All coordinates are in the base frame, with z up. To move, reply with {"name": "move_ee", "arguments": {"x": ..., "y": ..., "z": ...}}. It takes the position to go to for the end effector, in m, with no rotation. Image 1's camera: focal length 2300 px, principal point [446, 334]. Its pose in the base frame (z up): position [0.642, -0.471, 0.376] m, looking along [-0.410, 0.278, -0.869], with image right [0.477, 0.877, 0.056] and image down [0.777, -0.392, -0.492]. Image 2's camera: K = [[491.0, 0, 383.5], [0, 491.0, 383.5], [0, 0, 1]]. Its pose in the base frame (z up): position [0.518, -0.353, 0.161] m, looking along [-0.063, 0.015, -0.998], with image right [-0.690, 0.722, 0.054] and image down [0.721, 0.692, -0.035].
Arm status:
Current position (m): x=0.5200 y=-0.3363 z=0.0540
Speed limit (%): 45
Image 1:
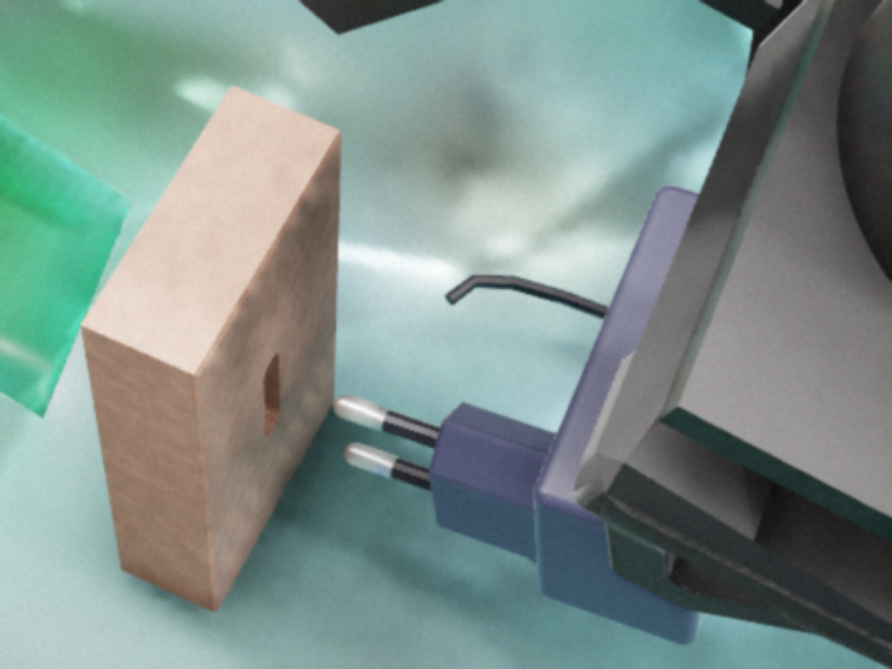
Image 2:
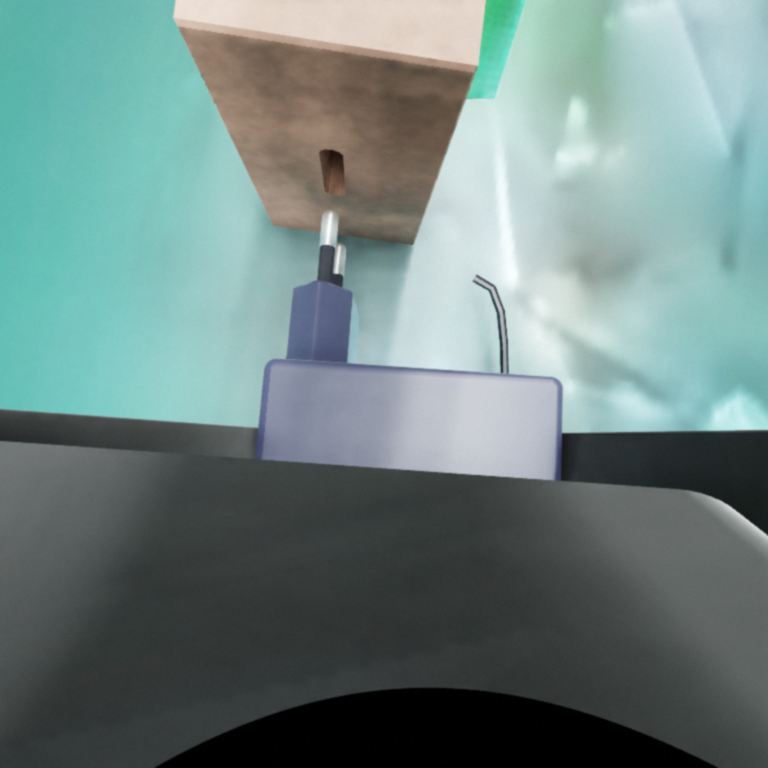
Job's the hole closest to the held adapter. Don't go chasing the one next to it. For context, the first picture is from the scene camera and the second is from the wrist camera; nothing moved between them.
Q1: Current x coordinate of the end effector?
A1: 0.5200 m
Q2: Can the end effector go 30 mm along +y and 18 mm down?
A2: {"name": "move_ee", "arguments": {"x": 0.5200, "y": -0.3063, "z": 0.0360}}
